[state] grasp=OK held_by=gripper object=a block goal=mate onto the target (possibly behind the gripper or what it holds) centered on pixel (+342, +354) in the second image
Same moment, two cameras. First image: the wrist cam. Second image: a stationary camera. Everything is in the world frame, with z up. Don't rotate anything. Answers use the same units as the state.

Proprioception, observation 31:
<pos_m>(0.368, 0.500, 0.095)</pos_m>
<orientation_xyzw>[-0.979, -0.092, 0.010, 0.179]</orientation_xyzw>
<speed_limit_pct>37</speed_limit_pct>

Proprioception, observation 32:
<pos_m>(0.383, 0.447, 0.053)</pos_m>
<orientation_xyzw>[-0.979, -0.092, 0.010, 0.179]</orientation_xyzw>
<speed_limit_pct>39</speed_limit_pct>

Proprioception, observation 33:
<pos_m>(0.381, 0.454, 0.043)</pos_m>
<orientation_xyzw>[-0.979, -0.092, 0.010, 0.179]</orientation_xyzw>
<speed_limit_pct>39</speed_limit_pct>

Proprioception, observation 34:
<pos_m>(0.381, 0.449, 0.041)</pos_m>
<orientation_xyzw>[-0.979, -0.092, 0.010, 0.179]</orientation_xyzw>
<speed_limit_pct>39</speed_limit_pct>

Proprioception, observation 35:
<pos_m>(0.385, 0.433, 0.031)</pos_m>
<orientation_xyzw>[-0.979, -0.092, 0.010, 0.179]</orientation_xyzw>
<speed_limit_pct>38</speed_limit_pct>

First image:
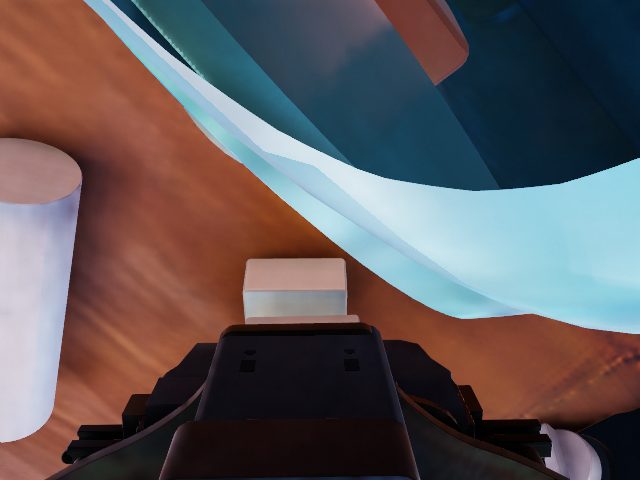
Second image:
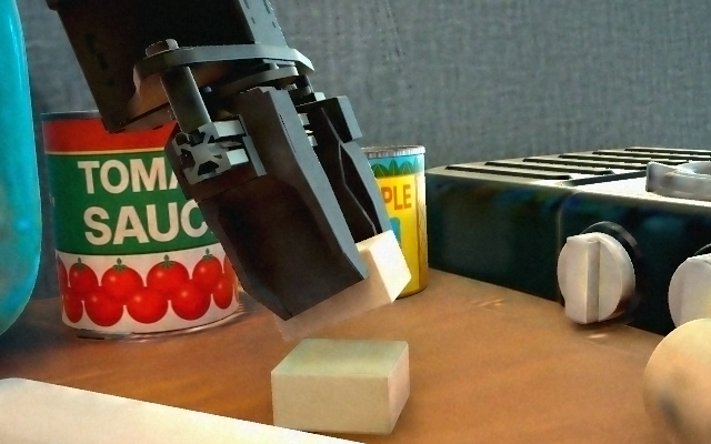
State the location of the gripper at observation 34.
(0.381, 0.449, 0.041)
